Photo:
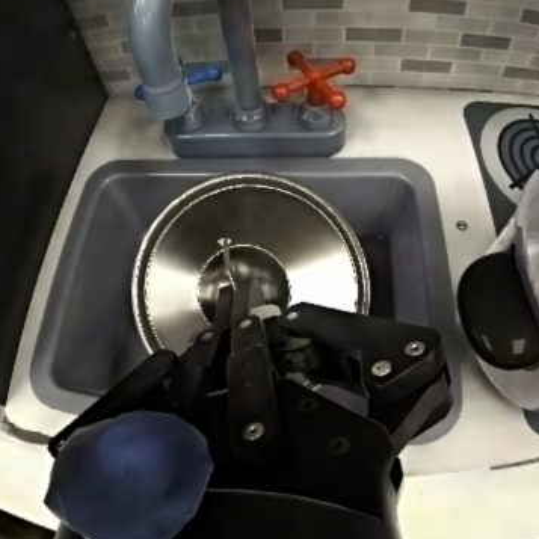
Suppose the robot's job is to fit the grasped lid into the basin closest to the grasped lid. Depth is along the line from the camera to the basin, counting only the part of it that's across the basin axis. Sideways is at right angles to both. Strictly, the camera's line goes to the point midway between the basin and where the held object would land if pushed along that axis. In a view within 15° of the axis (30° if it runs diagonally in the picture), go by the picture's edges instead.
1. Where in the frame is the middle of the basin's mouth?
(236, 280)
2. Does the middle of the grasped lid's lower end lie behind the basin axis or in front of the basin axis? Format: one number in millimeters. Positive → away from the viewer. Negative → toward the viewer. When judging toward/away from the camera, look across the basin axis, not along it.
-23
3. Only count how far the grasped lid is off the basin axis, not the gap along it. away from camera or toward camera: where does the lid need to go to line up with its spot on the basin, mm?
away from camera, 23 mm
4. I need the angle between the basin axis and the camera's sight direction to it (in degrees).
25°
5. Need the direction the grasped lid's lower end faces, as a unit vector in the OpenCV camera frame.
[0.13, 0.23, 0.97]
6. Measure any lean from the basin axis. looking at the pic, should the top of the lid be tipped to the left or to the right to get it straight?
right
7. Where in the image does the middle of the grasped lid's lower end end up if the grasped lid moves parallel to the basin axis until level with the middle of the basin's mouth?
(255, 311)
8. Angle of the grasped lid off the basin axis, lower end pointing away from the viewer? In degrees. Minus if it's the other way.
19
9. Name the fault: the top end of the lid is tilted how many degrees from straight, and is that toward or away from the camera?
19 degrees toward the camera
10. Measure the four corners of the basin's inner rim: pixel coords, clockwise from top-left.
(103, 174), (413, 173), (437, 416), (44, 382)
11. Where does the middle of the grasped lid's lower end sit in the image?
(247, 292)
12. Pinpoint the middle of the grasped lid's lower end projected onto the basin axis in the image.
(226, 257)
